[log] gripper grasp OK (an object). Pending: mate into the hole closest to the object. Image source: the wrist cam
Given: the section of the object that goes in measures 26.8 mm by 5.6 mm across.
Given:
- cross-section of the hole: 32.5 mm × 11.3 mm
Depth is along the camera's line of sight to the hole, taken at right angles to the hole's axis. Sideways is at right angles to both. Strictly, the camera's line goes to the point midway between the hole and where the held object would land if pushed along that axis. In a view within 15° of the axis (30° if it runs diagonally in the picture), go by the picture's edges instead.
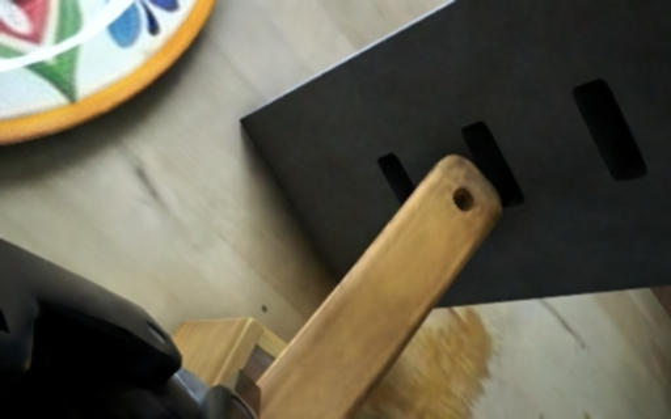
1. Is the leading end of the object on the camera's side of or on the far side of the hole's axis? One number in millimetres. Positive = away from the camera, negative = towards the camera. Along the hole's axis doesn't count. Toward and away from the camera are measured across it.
0
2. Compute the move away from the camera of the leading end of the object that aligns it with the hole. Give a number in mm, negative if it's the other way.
0
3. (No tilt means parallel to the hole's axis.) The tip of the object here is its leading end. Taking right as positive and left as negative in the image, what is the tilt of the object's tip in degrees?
-4°
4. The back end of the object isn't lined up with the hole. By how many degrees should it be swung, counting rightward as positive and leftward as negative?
-4°
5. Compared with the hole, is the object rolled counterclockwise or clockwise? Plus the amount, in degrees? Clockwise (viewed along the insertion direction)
15° counterclockwise
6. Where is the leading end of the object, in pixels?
(477, 178)
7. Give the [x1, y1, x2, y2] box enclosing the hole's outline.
[458, 119, 527, 209]
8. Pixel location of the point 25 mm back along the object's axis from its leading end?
(444, 220)
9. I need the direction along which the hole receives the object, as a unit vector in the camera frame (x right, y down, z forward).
[0.60, -0.50, 0.62]
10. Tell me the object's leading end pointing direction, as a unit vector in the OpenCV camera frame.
[0.55, -0.55, 0.63]
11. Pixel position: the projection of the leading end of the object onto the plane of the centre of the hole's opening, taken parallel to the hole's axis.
(490, 165)
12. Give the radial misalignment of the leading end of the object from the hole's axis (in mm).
1
